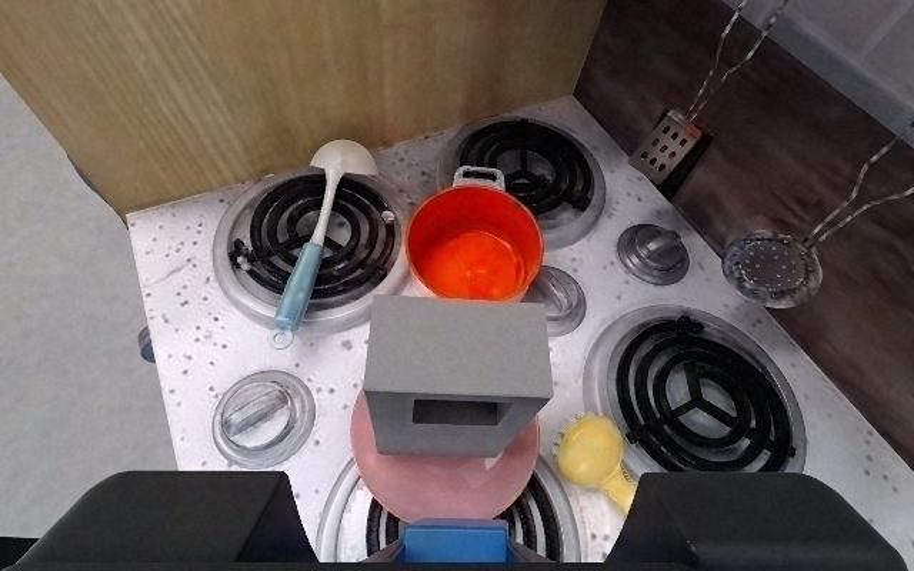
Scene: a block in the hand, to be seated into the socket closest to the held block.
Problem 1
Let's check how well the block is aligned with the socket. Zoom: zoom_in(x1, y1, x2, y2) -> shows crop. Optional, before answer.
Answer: zoom_in(350, 301, 620, 571)
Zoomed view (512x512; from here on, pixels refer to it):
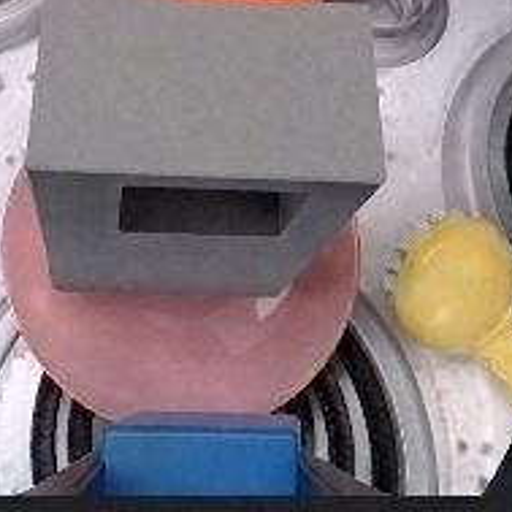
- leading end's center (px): (208, 418)
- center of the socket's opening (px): (207, 213)
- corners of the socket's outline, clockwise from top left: (121, 185), (310, 192), (278, 237), (118, 231)
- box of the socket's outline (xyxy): [118, 185, 310, 237]
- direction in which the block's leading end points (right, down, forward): [0.01, -0.92, 0.38]
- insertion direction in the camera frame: [0.01, -0.86, 0.51]
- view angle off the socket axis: 74.9 degrees
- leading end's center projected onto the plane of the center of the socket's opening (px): (209, 208)
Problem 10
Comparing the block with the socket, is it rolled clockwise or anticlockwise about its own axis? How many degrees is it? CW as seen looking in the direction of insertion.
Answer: anticlockwise, 12.0 degrees
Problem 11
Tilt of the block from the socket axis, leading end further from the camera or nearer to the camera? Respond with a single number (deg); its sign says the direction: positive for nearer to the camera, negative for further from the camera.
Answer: 8.1
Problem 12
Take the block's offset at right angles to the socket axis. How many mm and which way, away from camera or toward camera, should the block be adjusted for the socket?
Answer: 3.6 mm away from the camera.
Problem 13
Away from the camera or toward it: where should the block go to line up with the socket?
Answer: Away from it
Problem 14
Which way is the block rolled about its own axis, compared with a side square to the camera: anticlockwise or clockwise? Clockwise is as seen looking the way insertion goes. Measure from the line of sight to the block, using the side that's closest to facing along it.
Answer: anticlockwise
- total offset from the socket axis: 3.6 mm
